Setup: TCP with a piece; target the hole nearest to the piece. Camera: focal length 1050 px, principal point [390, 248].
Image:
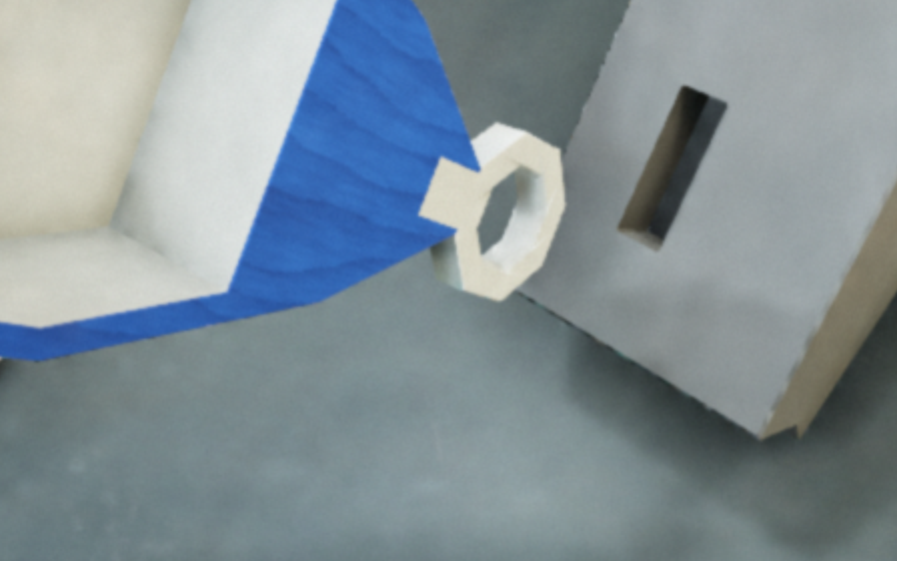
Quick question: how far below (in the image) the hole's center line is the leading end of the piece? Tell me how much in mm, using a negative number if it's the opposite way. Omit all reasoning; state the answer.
11.9

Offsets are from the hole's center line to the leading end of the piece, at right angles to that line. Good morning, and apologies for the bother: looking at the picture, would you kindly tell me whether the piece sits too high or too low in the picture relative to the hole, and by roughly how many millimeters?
Too low, by 11.9 mm

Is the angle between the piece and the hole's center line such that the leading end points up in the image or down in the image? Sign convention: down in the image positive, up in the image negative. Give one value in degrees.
10.7

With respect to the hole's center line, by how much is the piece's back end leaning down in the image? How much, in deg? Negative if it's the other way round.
-10.7

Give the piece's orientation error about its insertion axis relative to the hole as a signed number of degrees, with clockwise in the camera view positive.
-8.0°

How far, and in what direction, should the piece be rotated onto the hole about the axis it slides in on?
8.0 degrees clockwise

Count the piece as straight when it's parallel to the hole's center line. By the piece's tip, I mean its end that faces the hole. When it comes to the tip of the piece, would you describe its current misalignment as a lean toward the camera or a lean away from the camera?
Toward

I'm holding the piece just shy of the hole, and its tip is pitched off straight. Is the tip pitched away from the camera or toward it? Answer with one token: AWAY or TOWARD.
TOWARD

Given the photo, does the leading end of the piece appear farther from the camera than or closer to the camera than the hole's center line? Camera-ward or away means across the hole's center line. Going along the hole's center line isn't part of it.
Farther

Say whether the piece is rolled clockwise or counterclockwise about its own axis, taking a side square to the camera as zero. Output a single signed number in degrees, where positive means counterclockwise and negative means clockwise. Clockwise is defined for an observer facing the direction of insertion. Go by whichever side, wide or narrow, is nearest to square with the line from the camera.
1.0

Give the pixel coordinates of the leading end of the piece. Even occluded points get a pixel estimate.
[539, 230]

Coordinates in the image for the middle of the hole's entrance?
[670, 169]

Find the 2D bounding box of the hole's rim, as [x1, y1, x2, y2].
[615, 84, 728, 252]

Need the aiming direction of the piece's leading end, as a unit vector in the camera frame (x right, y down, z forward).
[0.61, 0.19, 0.77]

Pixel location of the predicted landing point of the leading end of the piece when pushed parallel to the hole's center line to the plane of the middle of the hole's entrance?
[610, 232]

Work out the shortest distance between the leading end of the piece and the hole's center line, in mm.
15.7 mm
